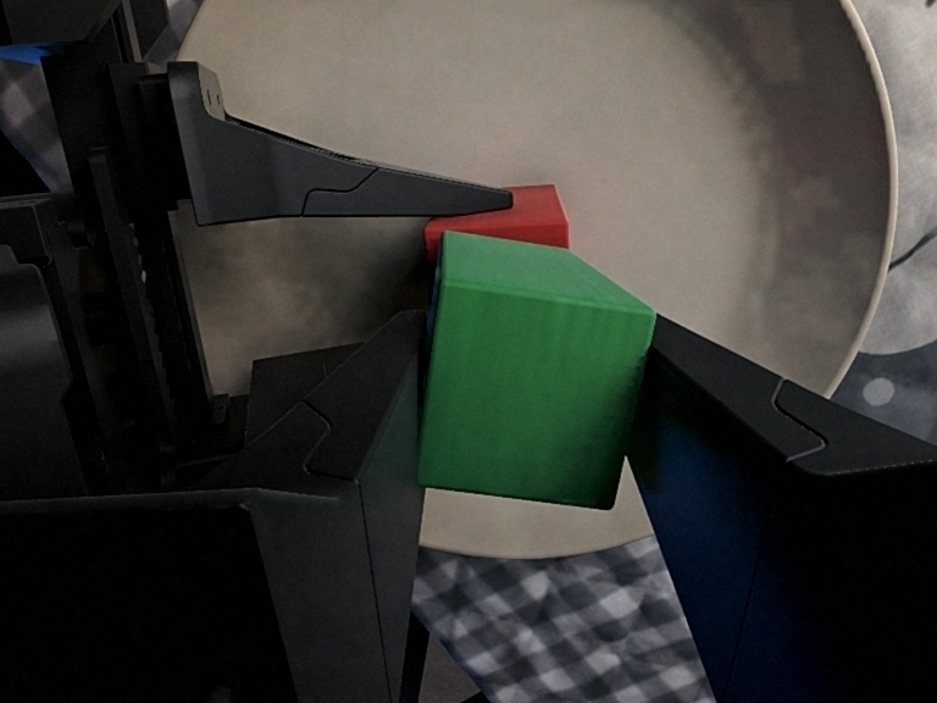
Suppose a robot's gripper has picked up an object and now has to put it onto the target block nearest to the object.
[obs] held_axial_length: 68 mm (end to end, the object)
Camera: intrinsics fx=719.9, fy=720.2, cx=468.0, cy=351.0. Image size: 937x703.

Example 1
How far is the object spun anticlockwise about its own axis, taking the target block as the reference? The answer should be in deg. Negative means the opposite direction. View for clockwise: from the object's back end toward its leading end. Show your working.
Across its leading end, its midline runs from [432, 293] to [557, 312]
Matched to the target block, that would run from [432, 307] to [558, 298]
So it's rolled about 13° clockwise
So: -13
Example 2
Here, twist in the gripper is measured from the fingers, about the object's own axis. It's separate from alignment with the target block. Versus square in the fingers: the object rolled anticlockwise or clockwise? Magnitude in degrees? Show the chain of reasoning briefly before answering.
Across its leading end, its midline runs from [432, 293] to [557, 312]
Square in the fingers, that would run from [432, 306] to [558, 300]
So it's rolled about 11° clockwise
So: 11 degrees clockwise
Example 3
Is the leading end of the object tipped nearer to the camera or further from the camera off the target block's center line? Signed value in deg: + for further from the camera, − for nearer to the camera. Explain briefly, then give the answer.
If it were straight, the object would be seen about 17° from end-on
It's seen about 11° from end-on
Its back end leans 17 - 11 = 6° nearer to the camera, so its leading end points further from the camera
So: +6
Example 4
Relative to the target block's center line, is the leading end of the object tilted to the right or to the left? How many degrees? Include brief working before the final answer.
Leading end at [495, 303]
50 mm back along its center line: [517, 364]
If it were straight, that would be at [481, 397]
The difference has a component of 30.8 px to the right
At about 6.52 px/mm, that's 30.8 / 6.52 = 4.7 mm
Its back end leans asin(4.7 / 50) = 5° that way, so its leading end points to the left
So: 5 degrees left
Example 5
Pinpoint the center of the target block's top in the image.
[498, 295]
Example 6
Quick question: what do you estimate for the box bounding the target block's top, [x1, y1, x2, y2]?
[420, 219, 572, 365]
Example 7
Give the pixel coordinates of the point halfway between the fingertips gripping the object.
[507, 338]
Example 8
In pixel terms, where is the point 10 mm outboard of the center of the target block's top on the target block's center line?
[496, 309]
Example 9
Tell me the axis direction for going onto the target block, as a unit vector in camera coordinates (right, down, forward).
[0.08, -0.36, 0.93]
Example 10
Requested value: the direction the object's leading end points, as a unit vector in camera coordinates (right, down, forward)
[-0.03, -0.25, 0.97]
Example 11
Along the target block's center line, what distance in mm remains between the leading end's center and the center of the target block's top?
3.8 mm
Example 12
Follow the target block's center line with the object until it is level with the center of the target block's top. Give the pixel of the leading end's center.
[496, 298]
